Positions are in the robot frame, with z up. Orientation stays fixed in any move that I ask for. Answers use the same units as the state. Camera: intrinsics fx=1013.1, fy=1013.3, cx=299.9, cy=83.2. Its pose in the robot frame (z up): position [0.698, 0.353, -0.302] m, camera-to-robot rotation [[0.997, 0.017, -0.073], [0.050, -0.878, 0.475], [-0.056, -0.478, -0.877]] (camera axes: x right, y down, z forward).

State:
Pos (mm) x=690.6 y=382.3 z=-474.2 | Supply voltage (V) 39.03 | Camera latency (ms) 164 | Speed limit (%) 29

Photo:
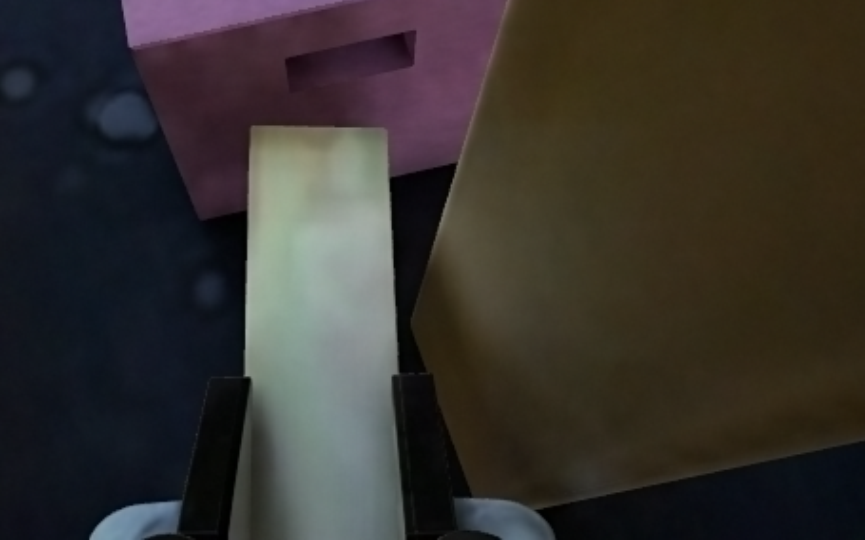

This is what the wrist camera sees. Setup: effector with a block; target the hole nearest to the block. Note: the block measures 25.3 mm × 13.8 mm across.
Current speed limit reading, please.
29%
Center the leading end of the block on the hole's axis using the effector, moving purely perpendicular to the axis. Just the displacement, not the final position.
x=10.2 y=2.8 z=0.2
